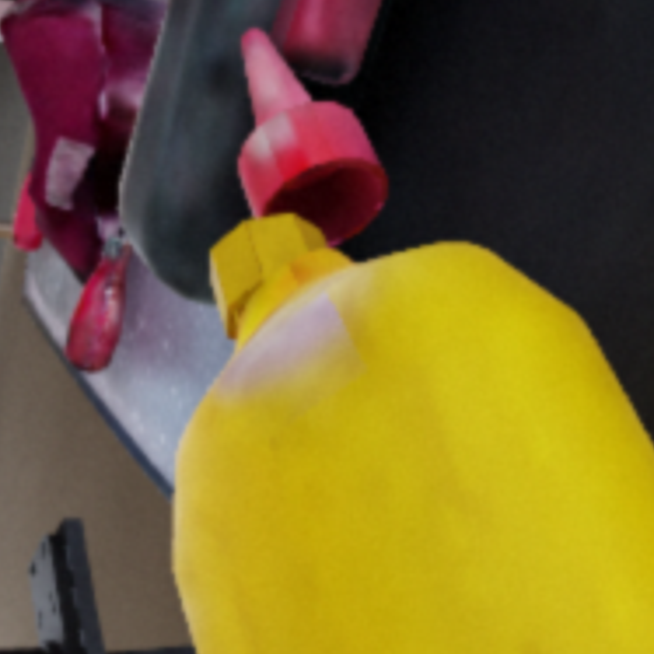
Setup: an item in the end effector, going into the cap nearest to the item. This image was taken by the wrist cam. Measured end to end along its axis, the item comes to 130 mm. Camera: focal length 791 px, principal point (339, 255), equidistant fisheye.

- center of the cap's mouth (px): (324, 207)
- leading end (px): (265, 254)
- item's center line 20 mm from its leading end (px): (312, 388)
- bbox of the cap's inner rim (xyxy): [265, 165, 381, 245]
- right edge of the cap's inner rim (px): (381, 185)
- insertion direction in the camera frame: [-0.33, -0.79, 0.51]
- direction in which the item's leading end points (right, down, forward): [-0.32, -0.75, 0.58]
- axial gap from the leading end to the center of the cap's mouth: 7.4 mm
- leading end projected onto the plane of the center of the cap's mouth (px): (249, 210)
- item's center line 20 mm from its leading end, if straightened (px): (315, 393)
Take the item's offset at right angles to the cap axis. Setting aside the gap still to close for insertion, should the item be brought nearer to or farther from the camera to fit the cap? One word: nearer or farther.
farther
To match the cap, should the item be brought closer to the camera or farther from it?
Farther
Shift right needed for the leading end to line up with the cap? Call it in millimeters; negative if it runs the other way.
9.5
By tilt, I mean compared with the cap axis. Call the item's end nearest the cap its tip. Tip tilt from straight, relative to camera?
5° away from the camera.
